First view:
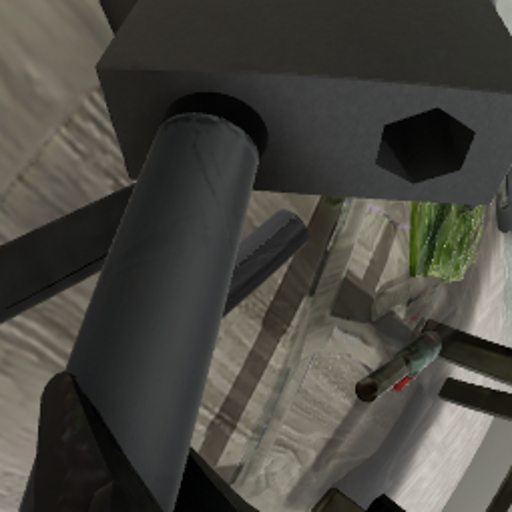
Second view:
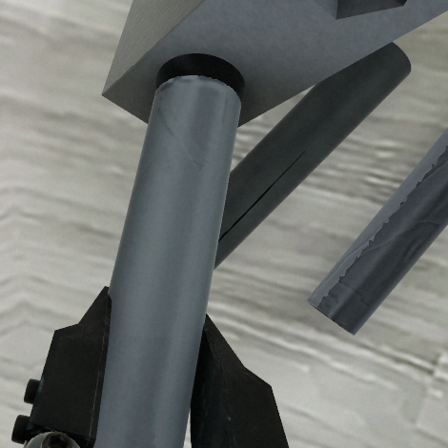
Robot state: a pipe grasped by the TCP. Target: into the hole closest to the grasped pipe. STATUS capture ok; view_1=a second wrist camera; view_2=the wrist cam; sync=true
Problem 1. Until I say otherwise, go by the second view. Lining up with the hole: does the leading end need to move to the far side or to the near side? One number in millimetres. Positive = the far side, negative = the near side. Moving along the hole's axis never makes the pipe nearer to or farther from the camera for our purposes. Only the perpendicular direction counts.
-1.6

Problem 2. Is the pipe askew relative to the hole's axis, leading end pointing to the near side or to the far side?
Near side

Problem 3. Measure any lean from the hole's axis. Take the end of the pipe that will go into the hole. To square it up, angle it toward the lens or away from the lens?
Away from the lens

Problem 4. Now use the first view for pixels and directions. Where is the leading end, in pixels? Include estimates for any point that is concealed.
(207, 149)

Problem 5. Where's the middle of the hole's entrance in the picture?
(214, 134)

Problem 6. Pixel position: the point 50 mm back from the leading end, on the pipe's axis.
(151, 327)

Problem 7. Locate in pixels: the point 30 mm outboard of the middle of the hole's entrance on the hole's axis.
(191, 224)

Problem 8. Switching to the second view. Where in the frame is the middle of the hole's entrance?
(199, 87)

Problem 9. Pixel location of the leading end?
(197, 102)

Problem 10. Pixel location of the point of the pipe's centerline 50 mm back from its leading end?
(168, 244)

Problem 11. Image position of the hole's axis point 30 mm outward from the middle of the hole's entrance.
(181, 162)

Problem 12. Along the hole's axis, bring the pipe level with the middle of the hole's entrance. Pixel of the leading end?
(199, 91)

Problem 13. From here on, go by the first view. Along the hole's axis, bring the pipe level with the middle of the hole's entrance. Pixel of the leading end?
(210, 137)
